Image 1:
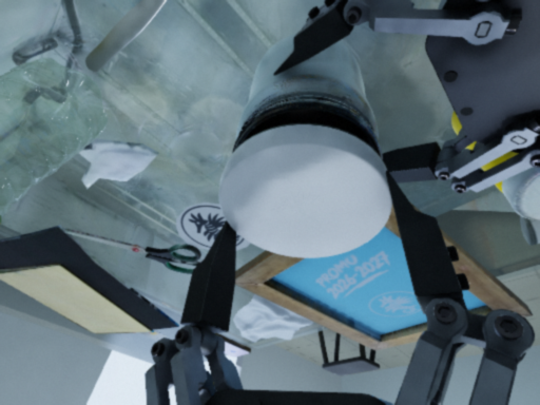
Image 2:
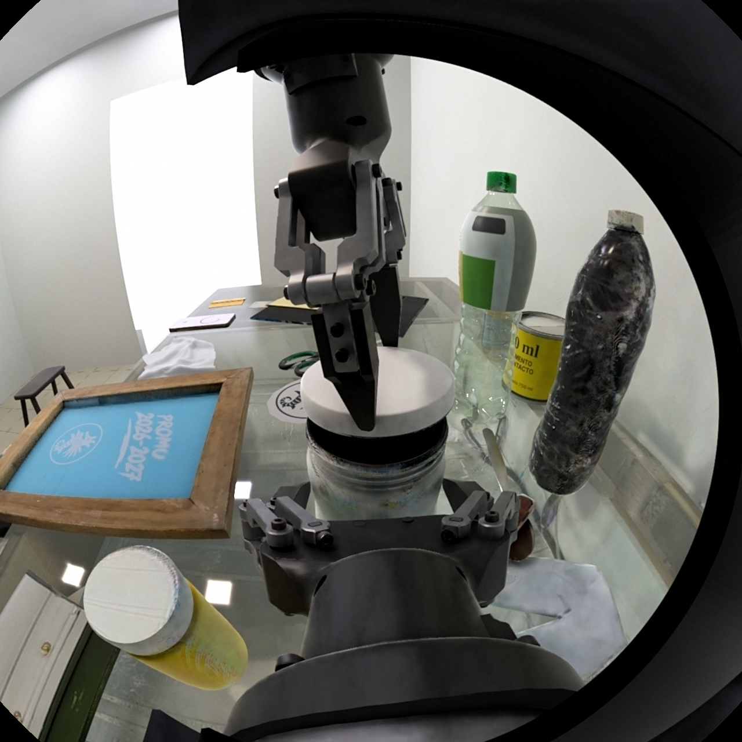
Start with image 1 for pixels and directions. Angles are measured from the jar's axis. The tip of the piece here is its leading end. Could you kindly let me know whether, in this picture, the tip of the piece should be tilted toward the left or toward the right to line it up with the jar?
The tip should be tilted toward the left.

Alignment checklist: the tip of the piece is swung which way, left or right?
right

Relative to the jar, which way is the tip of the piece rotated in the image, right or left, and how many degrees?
Right, 2 degrees

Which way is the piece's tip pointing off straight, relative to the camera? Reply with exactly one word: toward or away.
toward

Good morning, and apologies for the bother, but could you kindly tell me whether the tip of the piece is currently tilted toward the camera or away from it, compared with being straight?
Toward

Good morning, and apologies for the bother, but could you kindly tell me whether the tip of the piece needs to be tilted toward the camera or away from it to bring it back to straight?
Away
